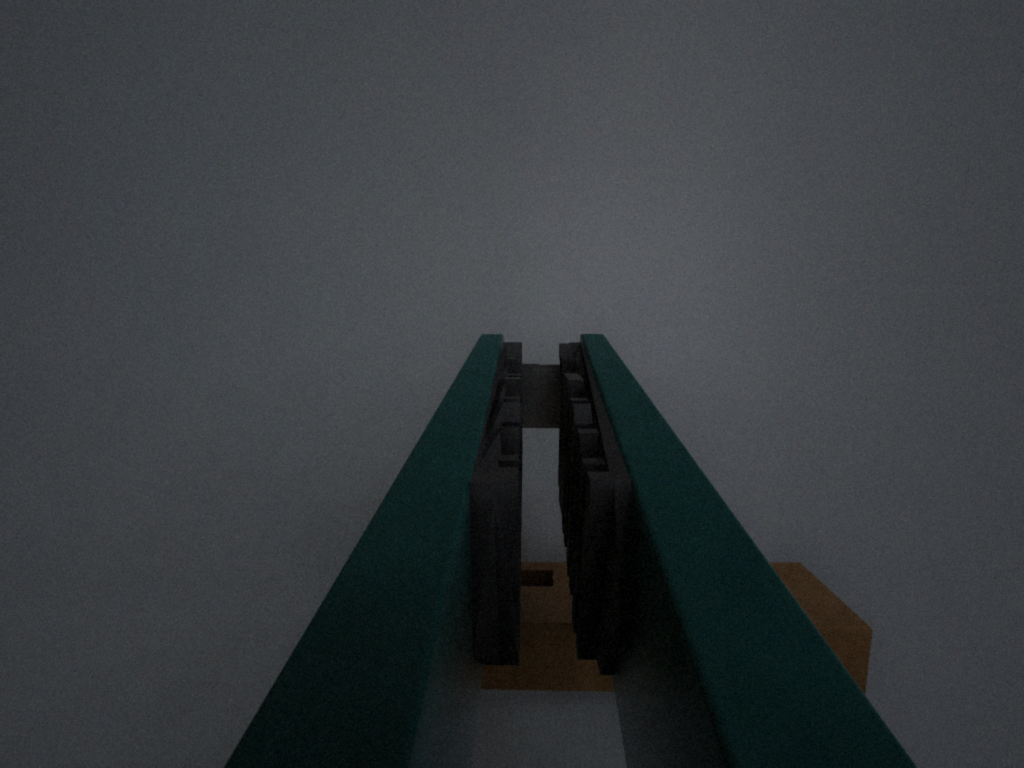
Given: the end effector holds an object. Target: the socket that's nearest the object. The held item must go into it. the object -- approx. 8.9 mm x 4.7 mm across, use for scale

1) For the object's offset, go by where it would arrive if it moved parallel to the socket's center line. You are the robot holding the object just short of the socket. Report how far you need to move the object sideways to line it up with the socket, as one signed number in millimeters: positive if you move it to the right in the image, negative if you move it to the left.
-2 mm

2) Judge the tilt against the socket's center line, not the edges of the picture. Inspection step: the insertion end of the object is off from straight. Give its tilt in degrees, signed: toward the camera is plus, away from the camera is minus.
-16°

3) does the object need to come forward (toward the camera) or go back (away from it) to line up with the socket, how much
forward, 2 mm

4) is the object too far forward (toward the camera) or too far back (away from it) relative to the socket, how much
too far back, 2 mm

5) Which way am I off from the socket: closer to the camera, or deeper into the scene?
Deeper into the scene.
